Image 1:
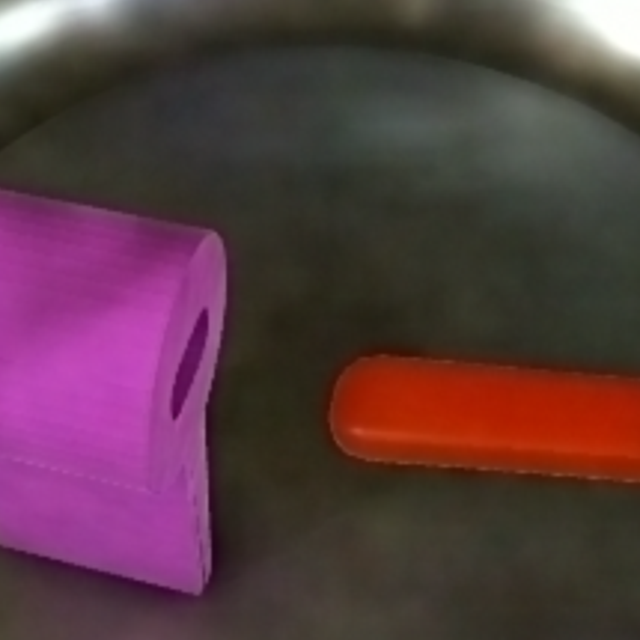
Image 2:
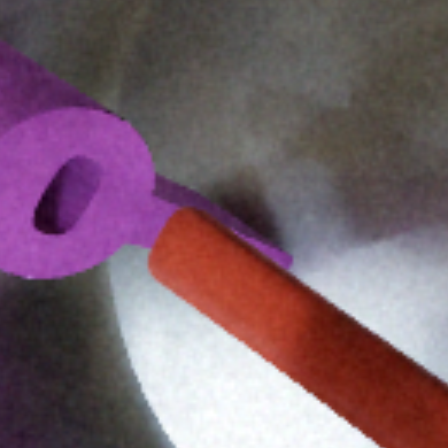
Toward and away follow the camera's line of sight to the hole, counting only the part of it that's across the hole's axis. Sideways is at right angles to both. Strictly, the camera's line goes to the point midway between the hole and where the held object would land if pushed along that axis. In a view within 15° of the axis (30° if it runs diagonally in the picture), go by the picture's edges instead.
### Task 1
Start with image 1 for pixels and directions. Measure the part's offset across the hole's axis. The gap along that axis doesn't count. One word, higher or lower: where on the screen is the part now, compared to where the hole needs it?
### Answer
lower
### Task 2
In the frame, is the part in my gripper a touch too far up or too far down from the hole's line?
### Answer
down
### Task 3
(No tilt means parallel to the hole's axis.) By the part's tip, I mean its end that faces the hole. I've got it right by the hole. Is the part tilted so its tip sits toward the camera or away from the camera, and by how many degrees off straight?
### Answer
Tip away from the camera, 7°
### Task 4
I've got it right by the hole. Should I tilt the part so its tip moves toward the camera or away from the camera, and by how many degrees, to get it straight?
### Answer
Tip toward the camera, 7°
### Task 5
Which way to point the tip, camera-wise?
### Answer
Toward the camera.
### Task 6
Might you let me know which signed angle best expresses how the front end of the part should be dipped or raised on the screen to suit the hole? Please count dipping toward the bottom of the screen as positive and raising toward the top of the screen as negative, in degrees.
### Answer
-7°
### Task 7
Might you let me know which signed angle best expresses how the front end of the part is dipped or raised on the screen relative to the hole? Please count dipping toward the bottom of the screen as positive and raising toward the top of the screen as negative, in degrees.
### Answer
+7°
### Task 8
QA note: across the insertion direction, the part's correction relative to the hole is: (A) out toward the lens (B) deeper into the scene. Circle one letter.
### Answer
A
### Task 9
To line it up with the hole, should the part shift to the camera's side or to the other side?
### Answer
the camera's side
